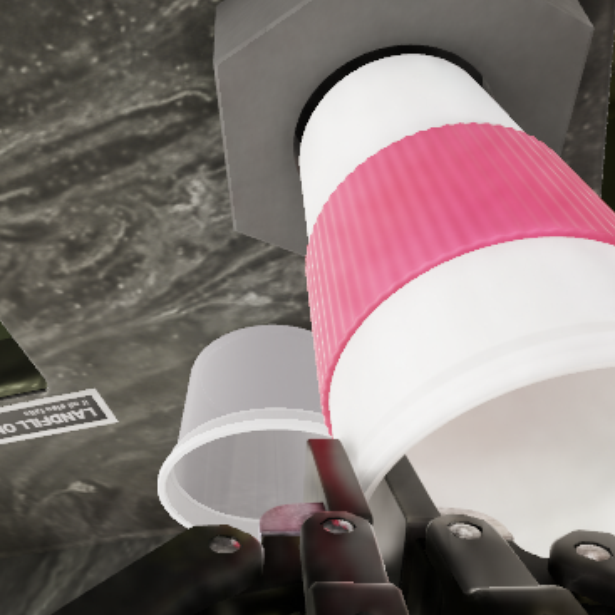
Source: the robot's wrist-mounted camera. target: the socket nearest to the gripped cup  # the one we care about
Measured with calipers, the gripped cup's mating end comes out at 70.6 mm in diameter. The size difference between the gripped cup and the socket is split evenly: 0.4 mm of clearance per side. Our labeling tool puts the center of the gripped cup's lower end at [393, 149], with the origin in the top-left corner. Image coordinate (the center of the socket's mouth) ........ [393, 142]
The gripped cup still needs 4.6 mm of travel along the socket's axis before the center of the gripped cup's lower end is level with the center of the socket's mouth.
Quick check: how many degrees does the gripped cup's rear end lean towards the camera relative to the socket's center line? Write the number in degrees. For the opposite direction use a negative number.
5
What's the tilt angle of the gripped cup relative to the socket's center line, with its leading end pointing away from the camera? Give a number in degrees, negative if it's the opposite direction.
5
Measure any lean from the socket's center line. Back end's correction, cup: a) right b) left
b
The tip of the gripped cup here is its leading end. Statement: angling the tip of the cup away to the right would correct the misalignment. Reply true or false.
true
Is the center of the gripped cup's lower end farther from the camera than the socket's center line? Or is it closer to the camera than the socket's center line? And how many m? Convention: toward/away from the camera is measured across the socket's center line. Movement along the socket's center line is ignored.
closer, 0.0003 m
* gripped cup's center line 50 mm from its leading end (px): [428, 225]
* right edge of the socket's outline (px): [496, 112]
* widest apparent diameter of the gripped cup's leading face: 200 px
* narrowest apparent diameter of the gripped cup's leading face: 165 px
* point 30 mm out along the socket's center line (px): [404, 193]
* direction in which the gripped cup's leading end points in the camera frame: [-0.06, -0.69, 0.72]
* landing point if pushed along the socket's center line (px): [392, 141]
